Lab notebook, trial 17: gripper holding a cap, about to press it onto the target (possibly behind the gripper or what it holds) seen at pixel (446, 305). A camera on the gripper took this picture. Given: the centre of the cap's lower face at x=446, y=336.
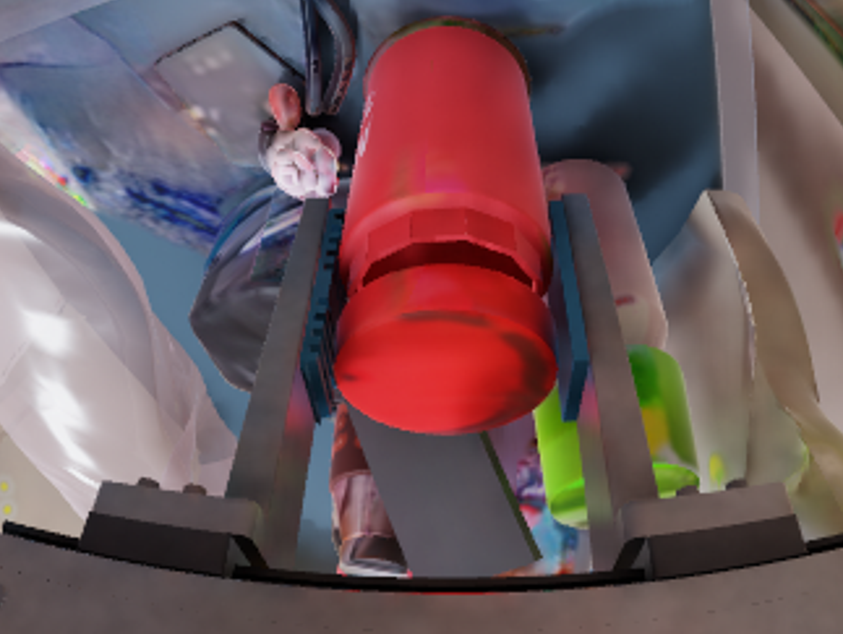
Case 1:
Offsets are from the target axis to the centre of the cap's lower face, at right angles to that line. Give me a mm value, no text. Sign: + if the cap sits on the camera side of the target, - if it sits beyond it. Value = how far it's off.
-9.4
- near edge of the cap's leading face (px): x=447, y=261
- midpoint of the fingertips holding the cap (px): x=446, y=235
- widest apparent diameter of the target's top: 195 px
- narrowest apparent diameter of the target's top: 128 px
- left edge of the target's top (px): x=347, y=303
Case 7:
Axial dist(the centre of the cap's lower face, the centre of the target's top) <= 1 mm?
yes
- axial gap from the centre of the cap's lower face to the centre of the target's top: 0.8 mm
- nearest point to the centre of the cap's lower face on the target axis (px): x=446, y=308
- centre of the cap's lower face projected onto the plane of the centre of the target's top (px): x=446, y=333
